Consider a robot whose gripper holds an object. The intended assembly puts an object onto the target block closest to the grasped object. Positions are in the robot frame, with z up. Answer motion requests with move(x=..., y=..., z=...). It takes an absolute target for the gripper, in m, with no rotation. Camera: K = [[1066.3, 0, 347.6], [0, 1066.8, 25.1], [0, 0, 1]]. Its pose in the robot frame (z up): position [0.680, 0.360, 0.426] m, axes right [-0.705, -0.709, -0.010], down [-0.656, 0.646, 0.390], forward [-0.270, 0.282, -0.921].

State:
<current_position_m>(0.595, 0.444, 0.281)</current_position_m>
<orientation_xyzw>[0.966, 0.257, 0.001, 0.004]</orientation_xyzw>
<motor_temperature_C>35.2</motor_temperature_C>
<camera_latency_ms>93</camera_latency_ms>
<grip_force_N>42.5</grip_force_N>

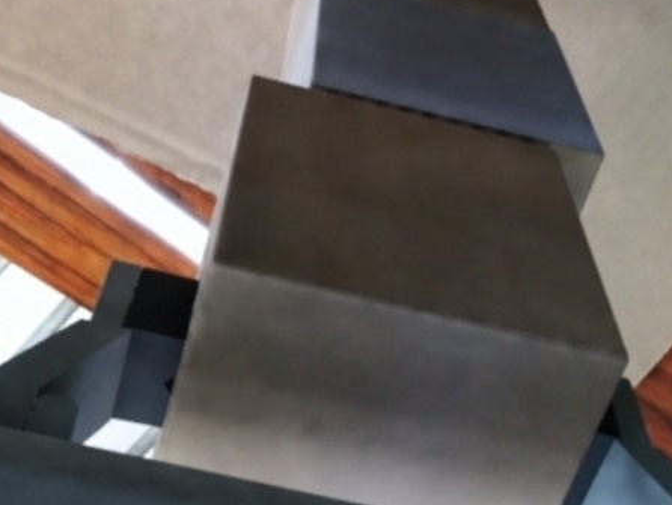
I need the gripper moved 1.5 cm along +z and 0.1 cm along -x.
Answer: move(x=0.594, y=0.444, z=0.296)
